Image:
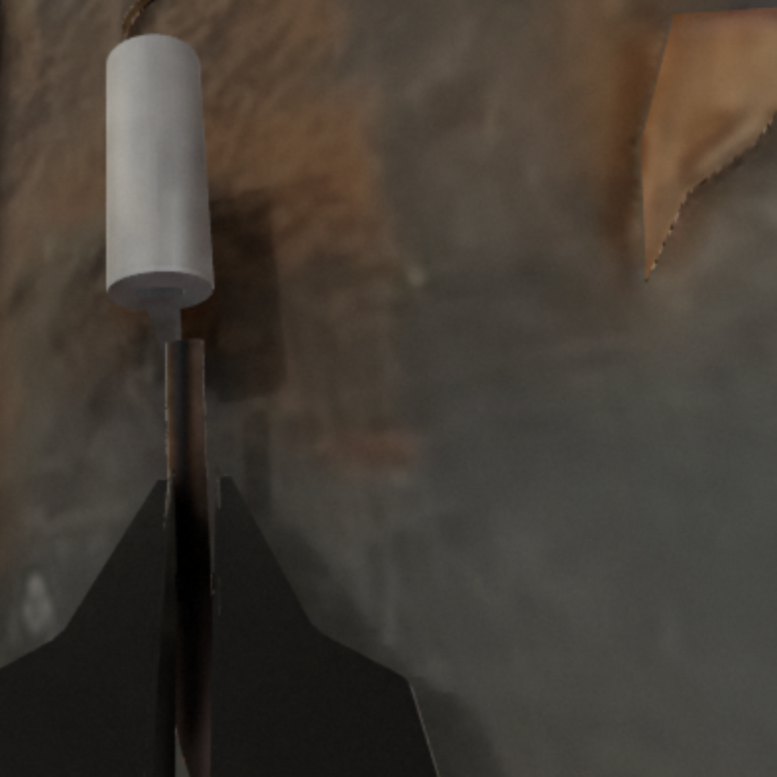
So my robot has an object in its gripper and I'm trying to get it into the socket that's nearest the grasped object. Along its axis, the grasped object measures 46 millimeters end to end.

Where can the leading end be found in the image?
(184, 341)
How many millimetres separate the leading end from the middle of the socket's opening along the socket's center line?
4.3 mm
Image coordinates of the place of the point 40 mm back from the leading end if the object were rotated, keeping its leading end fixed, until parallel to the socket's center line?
(201, 724)
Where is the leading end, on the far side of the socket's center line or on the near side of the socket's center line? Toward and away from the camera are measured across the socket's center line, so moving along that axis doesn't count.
far side
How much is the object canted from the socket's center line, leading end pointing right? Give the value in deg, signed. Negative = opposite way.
0.3
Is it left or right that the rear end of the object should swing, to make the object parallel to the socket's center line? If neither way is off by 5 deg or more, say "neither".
neither
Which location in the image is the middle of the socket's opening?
(160, 292)
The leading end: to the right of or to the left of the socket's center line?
right
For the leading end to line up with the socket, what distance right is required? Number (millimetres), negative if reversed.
-2.6
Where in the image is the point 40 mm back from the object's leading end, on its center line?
(199, 722)
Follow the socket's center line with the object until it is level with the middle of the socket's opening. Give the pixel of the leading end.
(182, 308)
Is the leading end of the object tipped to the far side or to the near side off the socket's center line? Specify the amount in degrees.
near side, 1.7 deg
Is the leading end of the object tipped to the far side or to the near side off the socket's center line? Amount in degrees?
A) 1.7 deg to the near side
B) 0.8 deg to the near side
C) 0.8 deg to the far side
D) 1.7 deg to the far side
A
